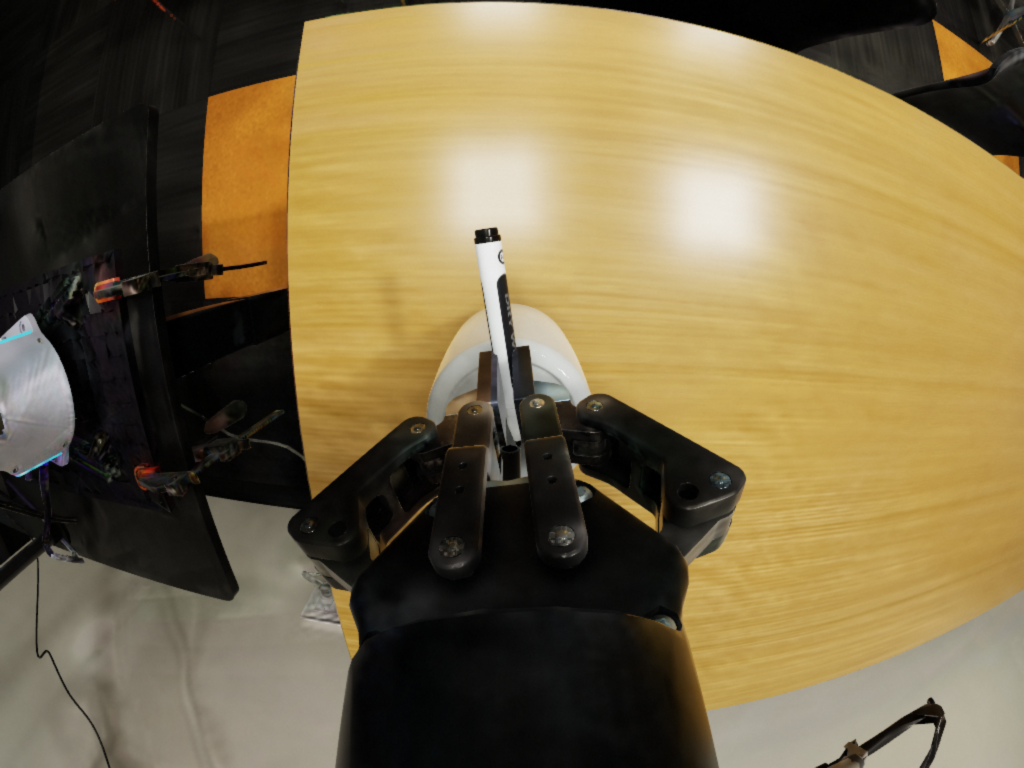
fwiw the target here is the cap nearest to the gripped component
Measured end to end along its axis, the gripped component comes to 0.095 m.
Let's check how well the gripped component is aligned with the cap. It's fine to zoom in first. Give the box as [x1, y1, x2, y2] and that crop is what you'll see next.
[460, 380, 590, 510]
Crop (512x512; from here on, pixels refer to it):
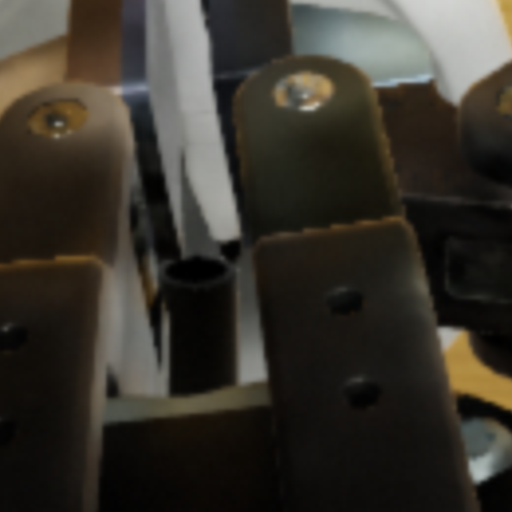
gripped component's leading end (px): (233,264)
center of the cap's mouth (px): (196,270)
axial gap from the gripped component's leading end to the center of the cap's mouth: 3.9 mm
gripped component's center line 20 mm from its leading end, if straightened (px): (229,98)
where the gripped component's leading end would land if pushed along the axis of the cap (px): (233,295)
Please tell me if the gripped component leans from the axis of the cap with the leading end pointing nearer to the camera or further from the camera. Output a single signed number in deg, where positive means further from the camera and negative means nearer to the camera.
4.5
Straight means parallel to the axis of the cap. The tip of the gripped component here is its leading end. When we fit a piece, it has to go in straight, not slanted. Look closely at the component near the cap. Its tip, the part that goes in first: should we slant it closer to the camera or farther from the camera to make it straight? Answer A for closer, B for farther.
A
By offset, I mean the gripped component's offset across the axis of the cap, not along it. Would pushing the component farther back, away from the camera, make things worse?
No
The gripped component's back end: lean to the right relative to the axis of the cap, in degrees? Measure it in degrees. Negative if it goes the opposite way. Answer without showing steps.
-6.7
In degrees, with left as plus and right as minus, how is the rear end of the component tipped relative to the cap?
+6.7°
